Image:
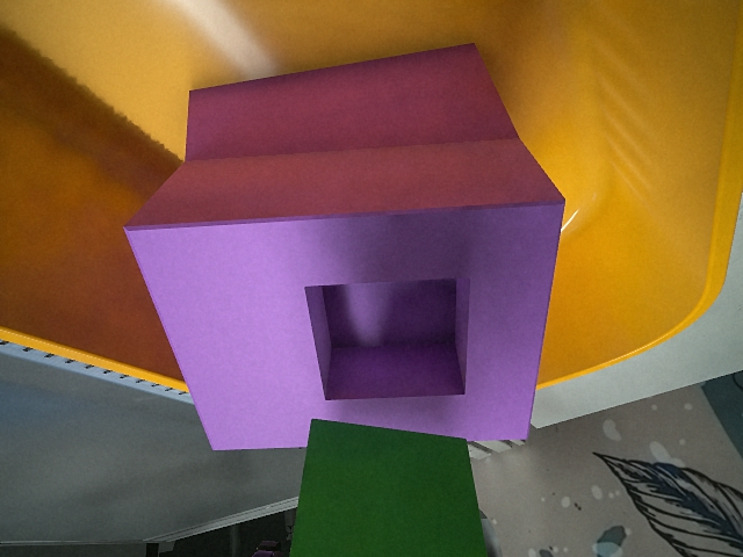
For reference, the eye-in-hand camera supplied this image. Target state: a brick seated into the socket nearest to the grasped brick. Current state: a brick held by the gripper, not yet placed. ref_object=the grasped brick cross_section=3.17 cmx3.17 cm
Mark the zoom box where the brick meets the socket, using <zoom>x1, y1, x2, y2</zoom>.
<zoom>130, 97, 590, 557</zoom>
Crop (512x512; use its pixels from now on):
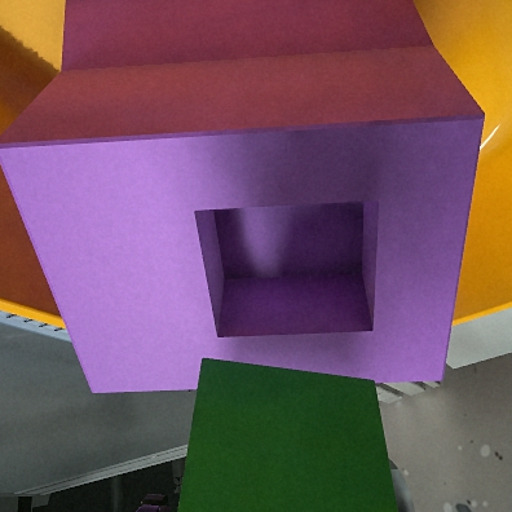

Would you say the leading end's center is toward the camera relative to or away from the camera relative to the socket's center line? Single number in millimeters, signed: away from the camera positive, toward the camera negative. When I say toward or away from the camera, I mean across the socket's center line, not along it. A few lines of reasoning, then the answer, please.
Leading end at [274, 422], socket at [290, 275]
Gap along the axis ≈ 18.2 mm
Pushed straight in, it lands at [274, 349]
Its miss has a component of 73.7 px away from the camera
Scale that way ≈ 3.38 px/mm
Offset = 73.7 / 3.38 = 21.8 mm
=> 21.8

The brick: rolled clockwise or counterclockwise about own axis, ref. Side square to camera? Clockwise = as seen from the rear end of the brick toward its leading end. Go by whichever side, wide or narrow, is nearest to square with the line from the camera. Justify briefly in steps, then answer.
Across its leading end, its midline runs from [193, 412] to [353, 432]
Square to the camera, that would run from [193, 421] to [355, 423]
So it's rolled about 10° clockwise
=> Clockwise

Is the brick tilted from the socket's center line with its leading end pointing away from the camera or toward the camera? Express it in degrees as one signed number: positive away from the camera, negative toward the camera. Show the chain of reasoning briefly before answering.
If it were straight, the brick would be seen about 56° from end-on
It's seen about 55° from end-on
Its rear end leans 56 - 55 = 1° toward the camera, so its leading end points away from the camera
=> 1

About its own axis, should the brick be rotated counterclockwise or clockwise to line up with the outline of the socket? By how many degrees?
14° counterclockwise

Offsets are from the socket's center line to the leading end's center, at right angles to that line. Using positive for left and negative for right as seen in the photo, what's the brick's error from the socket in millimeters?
+3.4 mm

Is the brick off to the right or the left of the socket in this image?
The left

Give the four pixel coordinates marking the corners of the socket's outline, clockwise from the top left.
[193, 210], [379, 200], [373, 331], [217, 337]

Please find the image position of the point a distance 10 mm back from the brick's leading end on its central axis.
[273, 471]

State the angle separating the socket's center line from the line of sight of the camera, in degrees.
42

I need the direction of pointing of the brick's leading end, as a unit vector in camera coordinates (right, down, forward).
[0.02, -0.54, 0.84]
